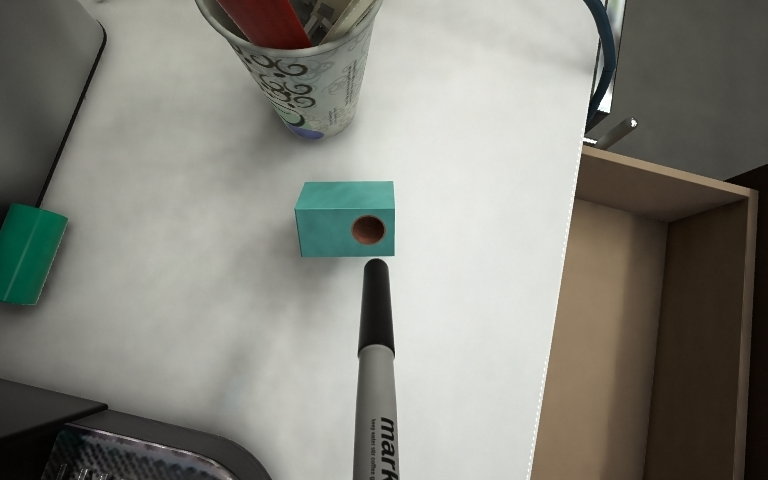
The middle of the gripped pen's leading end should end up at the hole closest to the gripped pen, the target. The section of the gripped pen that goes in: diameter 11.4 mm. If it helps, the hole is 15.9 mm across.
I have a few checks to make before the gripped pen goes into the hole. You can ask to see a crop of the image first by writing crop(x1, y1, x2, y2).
crop(310, 190, 440, 320)
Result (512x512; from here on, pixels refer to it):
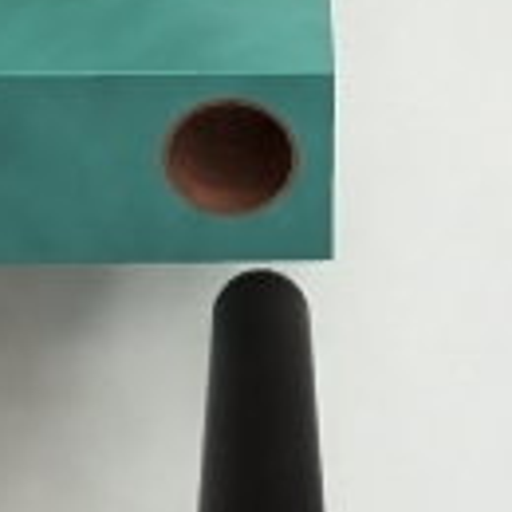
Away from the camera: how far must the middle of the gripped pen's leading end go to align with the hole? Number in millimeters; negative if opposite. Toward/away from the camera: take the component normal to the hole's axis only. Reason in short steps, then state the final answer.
Leading end at x=261, y=298, hole at x=230, y=158
Gap along the axis ≈ 28.3 mm
Pushed straight in, it lands at x=263, y=169
Its miss has a component of 10.0 px away from the camera
Scale that way ≈ 6.67 px/mm
Offset = 10.0 / 6.67 = 1.5 mm
Answer: -1.5
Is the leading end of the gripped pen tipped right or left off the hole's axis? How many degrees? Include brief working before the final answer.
Leading end at x=261, y=298
30 mm back along its center line: x=261, y=479
If it were straight, that would be at x=258, y=480
The difference has a component of 3.2 px right
At about 10.33 px/mm, that's 3.2 / 10.33 = 0.3 mm
Its back end leans asin(0.3 / 30) = 1° that way, so its leading end points left
Answer: Left, 1°
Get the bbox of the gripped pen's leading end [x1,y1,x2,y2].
[217, 262, 305, 333]
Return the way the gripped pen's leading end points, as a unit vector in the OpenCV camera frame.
[-0.02, -0.53, 0.85]
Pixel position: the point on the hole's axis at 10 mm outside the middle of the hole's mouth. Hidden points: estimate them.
x=228, y=200
